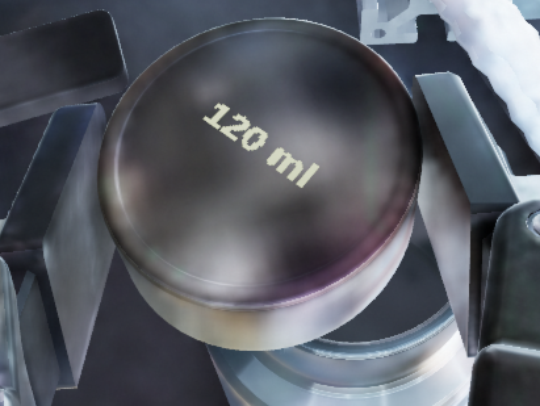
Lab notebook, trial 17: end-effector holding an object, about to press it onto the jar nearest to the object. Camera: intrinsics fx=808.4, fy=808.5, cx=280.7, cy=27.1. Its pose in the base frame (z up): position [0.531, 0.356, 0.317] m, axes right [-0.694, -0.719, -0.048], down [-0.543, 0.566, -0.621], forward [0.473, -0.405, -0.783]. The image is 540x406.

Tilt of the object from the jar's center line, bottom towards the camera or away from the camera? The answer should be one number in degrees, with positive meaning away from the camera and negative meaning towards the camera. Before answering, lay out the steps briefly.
If it were straight, the object would be seen about 27° from end-on
It's seen about 28° from end-on
Its rear end leans 28 - 27 = 1° away from the camera, so its bottom points towards the camera
=> -1
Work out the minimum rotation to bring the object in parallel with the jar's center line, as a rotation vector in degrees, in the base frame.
[-1, -1, 0]
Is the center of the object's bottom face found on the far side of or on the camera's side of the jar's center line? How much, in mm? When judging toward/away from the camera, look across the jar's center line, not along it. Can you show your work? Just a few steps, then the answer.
Bottom at [267, 196], jar at [354, 210]
Gap along the axis ≈ 3.3 mm
Pushed straight on, it lands at [268, 205]
Its miss has a component of 7.7 px away from the camera
Scale that way ≈ 5.59 px/mm
Offset = 7.7 / 5.59 = 1.4 mm
=> Far side, 1.4 mm
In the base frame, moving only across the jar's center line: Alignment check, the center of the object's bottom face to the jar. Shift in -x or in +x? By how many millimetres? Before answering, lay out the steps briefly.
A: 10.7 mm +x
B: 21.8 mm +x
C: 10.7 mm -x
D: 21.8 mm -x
Move right ≈ 14.2 mm, along [-0.68, -0.73, 0.00]
Move away from the camera ≈ -1.4 mm, along [0.73, -0.68, 0.00]
x: 14.2 × -0.68 + -1.4 × 0.73 = -10.7 mm
=> C
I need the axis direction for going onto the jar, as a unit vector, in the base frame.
[0.00, 0.00, -1.00]
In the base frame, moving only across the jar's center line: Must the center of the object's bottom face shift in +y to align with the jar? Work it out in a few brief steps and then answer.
Move right ≈ 14.2 mm, along [-0.68, -0.73, 0.00]
Move away from the camera ≈ -1.4 mm, along [0.73, -0.68, 0.00]
y: 14.2 × -0.73 + -1.4 × -0.68 = -9.4 mm
=> No
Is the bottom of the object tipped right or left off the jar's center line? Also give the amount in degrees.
0 deg
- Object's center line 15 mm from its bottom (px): [260, 148]
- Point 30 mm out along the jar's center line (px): [359, 111]
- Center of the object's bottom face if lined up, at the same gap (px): [355, 201]
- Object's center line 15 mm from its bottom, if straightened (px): [260, 150]
